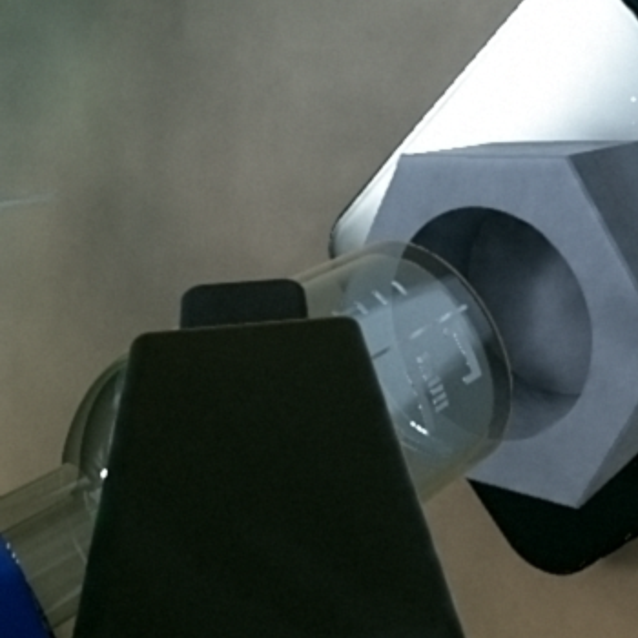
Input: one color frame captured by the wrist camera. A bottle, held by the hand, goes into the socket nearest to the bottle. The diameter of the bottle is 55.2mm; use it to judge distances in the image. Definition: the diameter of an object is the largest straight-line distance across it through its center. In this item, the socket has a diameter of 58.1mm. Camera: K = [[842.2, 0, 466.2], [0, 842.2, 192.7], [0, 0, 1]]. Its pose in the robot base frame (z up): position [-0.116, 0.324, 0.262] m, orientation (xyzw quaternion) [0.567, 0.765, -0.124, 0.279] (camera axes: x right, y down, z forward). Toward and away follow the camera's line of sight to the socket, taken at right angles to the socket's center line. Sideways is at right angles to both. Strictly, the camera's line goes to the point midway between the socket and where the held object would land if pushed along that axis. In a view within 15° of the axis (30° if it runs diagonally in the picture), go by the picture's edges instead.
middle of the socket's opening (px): (484, 324)
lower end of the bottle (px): (429, 347)
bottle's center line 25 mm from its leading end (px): (344, 396)
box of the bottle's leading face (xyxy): [355, 240, 516, 452]
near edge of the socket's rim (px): (578, 281)
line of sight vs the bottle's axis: 55°
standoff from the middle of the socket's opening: 16.3 mm
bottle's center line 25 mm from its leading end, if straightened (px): (355, 381)
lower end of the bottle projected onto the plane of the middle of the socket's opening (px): (469, 329)
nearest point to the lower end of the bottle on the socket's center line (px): (444, 342)
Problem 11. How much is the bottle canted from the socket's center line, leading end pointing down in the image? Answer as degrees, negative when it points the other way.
-5
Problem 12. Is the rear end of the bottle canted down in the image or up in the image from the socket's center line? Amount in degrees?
5° down
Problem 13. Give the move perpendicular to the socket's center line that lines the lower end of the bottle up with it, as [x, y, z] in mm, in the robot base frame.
[-3.1, 3.7, 0.0]
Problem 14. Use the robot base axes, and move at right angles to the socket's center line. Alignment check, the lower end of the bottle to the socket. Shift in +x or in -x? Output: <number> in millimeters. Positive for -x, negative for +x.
3.1
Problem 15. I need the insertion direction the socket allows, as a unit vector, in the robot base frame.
[0.00, 0.00, -1.00]
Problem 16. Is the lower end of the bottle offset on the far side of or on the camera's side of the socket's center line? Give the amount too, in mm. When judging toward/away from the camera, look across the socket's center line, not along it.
4.9 mm to the far side
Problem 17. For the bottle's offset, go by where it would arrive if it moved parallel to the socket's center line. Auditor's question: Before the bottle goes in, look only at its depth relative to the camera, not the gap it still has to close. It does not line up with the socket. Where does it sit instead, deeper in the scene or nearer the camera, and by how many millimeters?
Deeper in the scene, 4.9 mm
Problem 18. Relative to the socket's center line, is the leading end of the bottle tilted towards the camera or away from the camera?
towards
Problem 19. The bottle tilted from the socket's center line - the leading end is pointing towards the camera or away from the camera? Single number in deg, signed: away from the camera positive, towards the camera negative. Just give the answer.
-13
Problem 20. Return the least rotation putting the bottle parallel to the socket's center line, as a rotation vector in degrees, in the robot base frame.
[-6, -12, 0]
